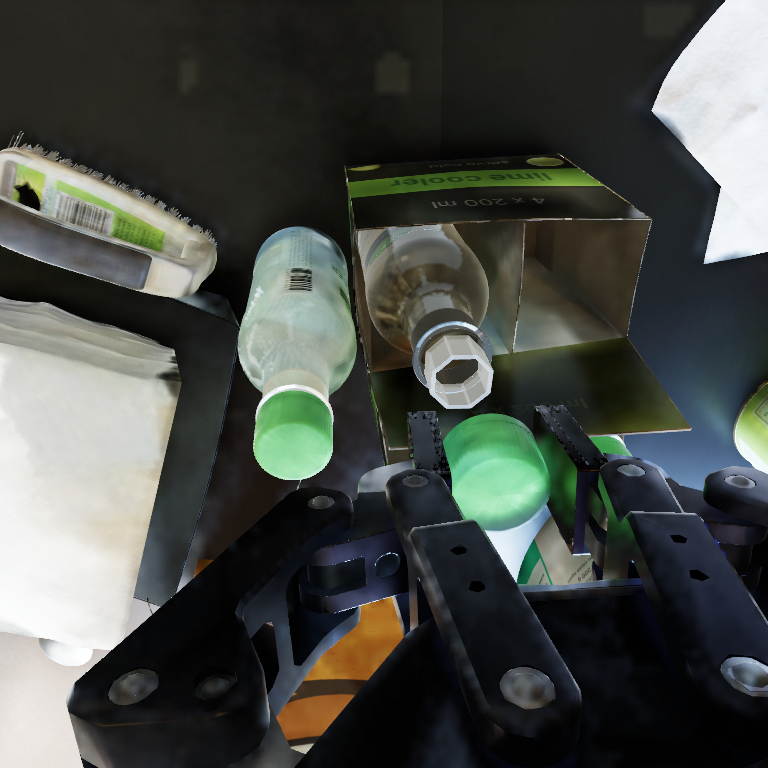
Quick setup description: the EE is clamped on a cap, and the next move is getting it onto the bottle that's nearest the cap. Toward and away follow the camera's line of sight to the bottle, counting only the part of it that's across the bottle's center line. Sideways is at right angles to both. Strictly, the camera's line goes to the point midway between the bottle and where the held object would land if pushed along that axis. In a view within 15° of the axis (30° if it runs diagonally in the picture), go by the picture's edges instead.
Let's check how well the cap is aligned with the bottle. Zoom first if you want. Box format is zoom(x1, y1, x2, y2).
zoom(430, 310, 640, 520)
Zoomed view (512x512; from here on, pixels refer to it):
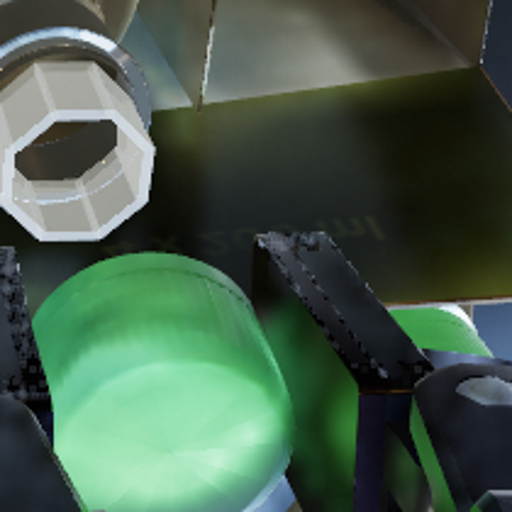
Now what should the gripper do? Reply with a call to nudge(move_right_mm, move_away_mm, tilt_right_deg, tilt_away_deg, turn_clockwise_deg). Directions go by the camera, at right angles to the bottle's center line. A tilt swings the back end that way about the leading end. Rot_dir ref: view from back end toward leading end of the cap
nudge(0.6, -0.3, 3, 4, 0)
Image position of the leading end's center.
(140, 354)
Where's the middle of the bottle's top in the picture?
(77, 177)
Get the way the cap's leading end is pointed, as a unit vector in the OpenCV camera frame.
[-0.03, -0.47, 0.88]
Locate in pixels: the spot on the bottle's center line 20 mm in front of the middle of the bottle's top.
(111, 264)
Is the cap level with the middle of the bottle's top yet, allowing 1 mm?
No
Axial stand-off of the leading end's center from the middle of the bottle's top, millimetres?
37 mm
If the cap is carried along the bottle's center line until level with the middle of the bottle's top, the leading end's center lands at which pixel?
(73, 180)
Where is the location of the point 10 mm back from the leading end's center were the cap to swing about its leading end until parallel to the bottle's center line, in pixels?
(163, 413)
